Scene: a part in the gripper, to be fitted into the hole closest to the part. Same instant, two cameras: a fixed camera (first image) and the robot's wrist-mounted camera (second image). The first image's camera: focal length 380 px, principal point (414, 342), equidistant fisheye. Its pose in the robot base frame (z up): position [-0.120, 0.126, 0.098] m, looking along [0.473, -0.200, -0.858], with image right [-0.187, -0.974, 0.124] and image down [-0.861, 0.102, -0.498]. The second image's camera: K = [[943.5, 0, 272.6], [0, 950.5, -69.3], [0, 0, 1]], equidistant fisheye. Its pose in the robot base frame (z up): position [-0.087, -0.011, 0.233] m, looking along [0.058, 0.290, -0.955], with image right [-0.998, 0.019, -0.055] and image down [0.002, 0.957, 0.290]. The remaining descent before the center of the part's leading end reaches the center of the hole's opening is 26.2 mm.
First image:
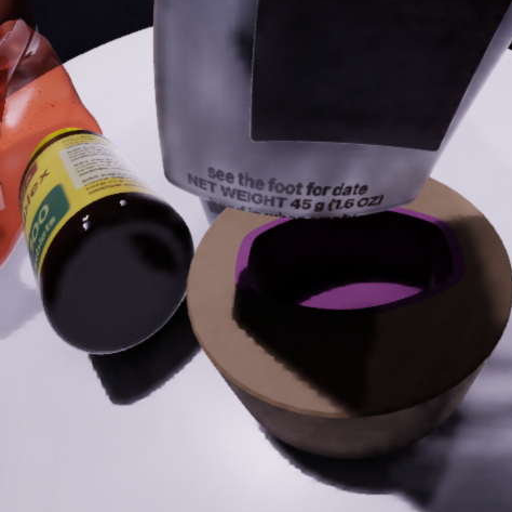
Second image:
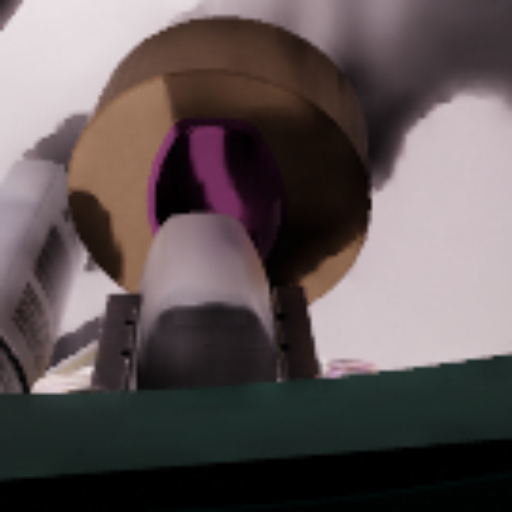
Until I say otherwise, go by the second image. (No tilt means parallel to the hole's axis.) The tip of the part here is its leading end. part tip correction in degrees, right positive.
6
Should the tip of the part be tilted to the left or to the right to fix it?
The tip should be tilted to the right.
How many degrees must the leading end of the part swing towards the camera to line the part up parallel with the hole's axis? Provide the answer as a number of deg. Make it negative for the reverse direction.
15
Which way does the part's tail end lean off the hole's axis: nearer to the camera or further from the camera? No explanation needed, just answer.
nearer
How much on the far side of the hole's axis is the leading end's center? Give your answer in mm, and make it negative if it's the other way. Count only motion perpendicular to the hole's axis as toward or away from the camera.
9.7
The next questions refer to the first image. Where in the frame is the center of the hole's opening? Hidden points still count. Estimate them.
(349, 252)
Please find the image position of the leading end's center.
(295, 155)
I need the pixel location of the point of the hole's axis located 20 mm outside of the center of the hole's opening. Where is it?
(349, 181)
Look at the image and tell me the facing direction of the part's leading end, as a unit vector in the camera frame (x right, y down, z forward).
[-0.37, 0.37, 0.85]
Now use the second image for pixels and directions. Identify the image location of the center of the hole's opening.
(216, 209)
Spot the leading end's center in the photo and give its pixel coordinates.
(203, 304)
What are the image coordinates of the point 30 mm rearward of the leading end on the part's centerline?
(207, 368)
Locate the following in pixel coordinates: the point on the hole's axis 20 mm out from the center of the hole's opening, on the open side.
(207, 256)
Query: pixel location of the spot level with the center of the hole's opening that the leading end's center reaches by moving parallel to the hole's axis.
(215, 240)
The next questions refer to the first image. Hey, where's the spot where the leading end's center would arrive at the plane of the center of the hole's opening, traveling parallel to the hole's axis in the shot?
(307, 253)
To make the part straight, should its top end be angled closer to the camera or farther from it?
It should be angled farther from the camera.
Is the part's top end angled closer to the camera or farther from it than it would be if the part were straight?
It's angled closer to the camera.
